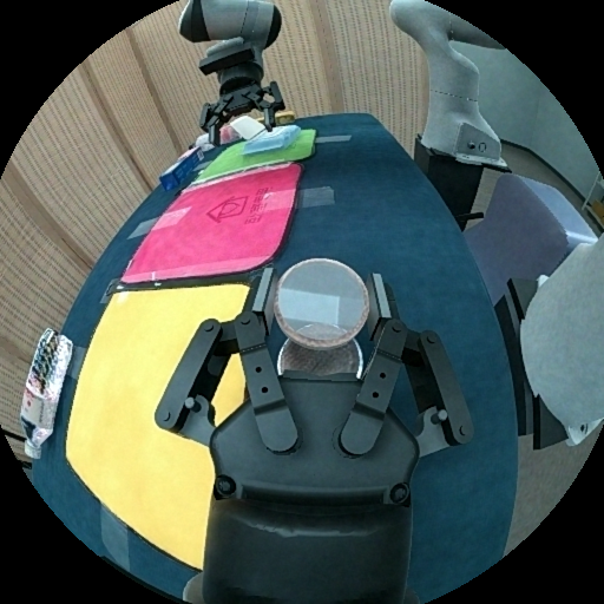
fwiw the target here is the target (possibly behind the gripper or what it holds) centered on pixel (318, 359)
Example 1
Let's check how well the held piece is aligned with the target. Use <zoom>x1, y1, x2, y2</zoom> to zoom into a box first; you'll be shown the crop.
<zoom>180, 260, 390, 470</zoom>
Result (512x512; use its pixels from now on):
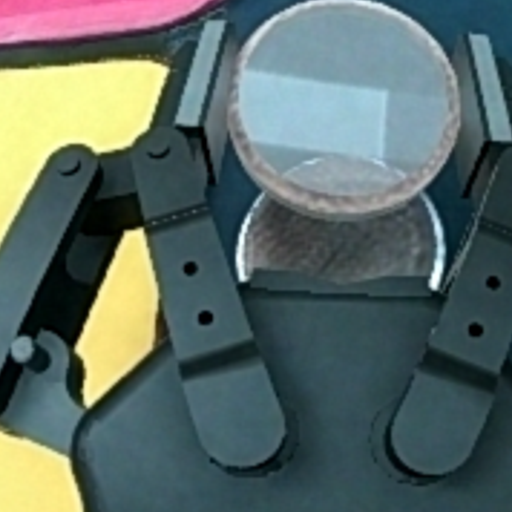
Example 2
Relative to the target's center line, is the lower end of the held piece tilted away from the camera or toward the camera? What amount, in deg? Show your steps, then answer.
Lower end at [342, 109]
10 mm back along its center line: [344, 93]
If it were straight, that would be at [337, 88]
The difference has a component of 6.2 px toward the camera
At about 3.33 px/mm, that's 6.2 / 3.33 = 1.9 mm
Its top leans asin(1.9 / 10) = 11° that way, so its lower end points away from the camera
So: Away, 11°
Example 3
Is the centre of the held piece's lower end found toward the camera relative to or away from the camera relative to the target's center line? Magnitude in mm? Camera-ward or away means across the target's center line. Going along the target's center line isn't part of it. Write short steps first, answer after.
Lower end at [342, 109], target at [337, 244]
Gap along the axis ≈ 18.2 mm
Pushed straight on, it lands at [349, 142]
Its miss has a component of 94.8 px away from the camera
Scale that way ≈ 3.26 px/mm
Offset = 94.8 / 3.26 = 29.1 mm
So: Away, 29.1 mm
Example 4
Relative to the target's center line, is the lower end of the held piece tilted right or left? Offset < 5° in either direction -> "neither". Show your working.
Lower end at [342, 109]
10 mm back along its center line: [344, 93]
If it were straight, that would be at [337, 88]
The difference has a component of 5.1 px right
At about 4.04 px/mm, that's 5.1 / 4.04 = 1.3 mm
Its top leans asin(1.3 / 10) = 7° that way, so its lower end points left
So: Left
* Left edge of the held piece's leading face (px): [230, 134]
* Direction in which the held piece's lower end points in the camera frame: [0.02, 0.41, 0.91]
